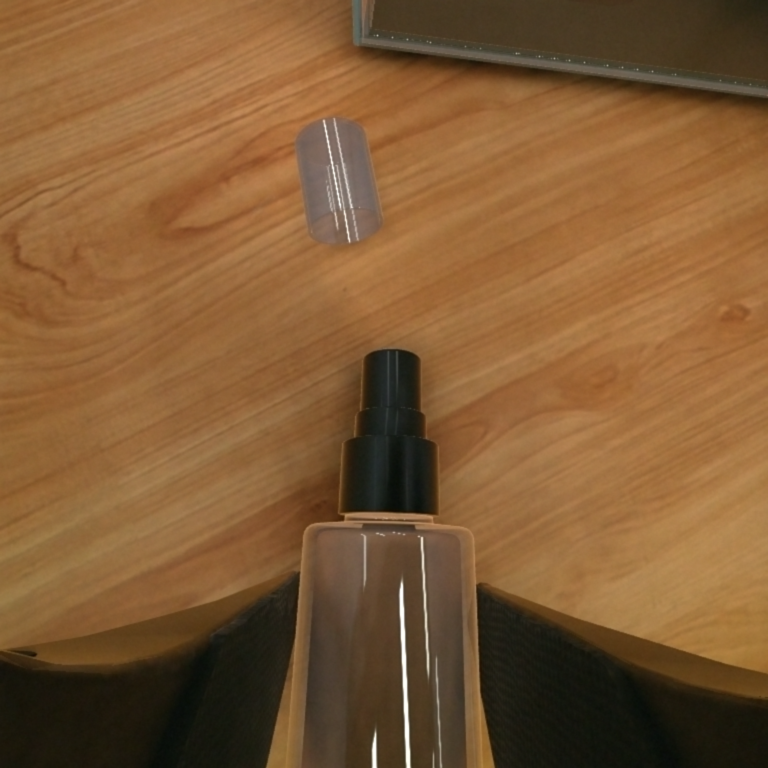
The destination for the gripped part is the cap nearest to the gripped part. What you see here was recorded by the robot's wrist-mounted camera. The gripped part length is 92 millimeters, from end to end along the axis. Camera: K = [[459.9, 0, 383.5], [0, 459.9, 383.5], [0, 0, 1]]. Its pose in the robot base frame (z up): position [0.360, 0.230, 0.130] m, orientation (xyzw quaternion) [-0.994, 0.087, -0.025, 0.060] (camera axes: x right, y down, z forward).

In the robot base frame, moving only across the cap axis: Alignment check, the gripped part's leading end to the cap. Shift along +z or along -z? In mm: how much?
1.7 mm +z
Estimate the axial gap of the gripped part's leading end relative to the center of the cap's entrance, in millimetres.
34.9
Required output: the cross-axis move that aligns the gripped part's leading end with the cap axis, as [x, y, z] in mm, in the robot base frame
[-5.7, 0.0, 1.7]
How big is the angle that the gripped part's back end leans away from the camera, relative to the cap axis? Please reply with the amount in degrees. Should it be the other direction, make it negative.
-13
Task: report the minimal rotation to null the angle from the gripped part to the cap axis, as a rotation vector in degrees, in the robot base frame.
[12, 0, 12]
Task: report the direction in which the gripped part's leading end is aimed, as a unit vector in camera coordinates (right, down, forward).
[0.02, -0.94, 0.33]
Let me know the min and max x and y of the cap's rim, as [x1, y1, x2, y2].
[311, 209, 380, 243]
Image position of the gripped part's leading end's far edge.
[392, 369]
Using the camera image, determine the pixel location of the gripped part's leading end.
[392, 359]
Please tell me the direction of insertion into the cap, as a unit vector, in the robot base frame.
[0.00, 1.00, 0.00]
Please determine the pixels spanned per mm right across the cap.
3.9
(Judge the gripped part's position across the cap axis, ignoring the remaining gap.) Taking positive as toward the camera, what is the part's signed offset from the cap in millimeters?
-2.0 mm
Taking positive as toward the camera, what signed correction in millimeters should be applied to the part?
+2.0 mm
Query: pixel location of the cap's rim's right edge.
[380, 221]
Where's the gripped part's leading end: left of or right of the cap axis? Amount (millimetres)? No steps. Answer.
5.6 mm right
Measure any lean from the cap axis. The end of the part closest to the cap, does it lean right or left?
It leans right.
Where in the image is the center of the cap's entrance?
[345, 227]
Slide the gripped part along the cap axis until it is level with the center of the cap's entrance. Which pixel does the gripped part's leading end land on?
[368, 227]
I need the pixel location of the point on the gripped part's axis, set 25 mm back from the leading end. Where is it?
[390, 459]
